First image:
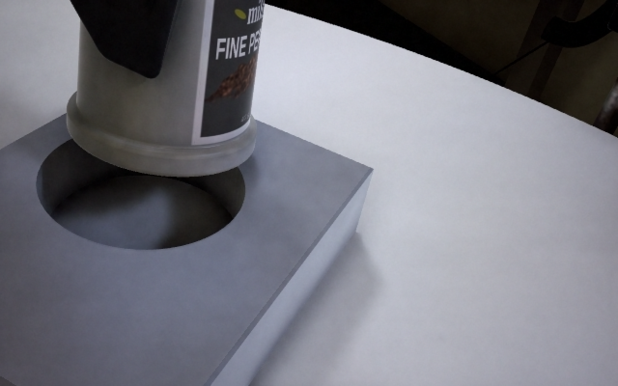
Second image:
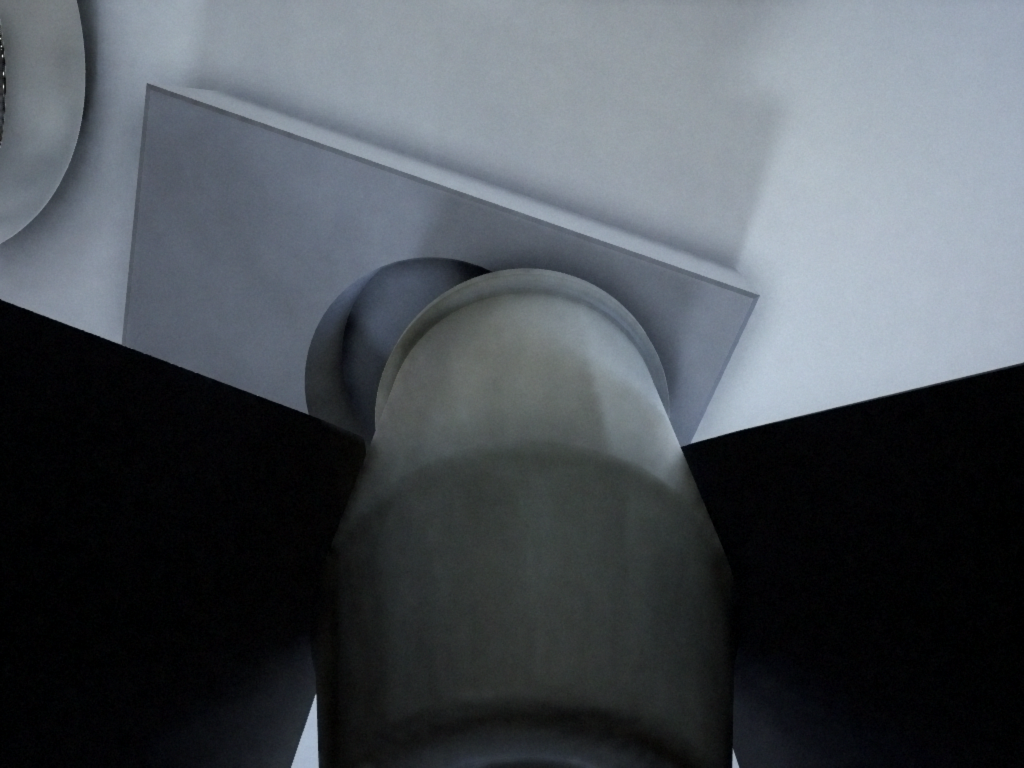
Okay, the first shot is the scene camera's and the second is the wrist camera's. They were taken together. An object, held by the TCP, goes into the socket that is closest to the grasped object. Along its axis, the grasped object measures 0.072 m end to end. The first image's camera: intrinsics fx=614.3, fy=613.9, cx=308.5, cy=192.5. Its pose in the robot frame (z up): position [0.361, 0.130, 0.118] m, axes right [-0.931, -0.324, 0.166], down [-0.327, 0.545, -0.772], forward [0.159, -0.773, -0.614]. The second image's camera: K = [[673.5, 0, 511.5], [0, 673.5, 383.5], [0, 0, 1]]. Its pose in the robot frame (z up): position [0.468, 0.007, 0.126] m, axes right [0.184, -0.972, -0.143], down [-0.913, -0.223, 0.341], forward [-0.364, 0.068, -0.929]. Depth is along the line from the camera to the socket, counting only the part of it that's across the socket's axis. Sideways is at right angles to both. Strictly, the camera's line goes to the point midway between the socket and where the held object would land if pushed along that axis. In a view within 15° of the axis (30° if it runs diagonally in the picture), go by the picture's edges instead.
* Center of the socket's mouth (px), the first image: (144, 179)
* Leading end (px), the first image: (163, 133)
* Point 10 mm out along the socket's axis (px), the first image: (144, 145)
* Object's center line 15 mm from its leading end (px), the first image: (168, 77)
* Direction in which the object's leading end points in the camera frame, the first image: [-0.20, 0.85, 0.49]
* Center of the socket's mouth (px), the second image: (436, 401)
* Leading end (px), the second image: (521, 411)
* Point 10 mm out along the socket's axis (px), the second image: (420, 424)
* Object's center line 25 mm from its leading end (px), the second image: (525, 490)
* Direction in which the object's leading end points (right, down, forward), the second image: [0.00, -0.36, 0.93]
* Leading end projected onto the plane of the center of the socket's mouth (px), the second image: (524, 402)
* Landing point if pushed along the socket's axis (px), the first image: (163, 145)

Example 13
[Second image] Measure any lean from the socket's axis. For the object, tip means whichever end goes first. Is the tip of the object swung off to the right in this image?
No.

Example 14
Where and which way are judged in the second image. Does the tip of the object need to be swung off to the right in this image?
Yes.

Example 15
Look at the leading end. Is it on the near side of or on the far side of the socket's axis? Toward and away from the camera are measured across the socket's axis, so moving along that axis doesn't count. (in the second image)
Near side

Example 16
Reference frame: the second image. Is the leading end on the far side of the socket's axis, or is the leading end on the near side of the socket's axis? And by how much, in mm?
7.1 mm to the near side

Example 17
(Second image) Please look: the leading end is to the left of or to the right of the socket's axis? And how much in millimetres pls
13.3 mm right

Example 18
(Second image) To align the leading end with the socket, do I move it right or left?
Left
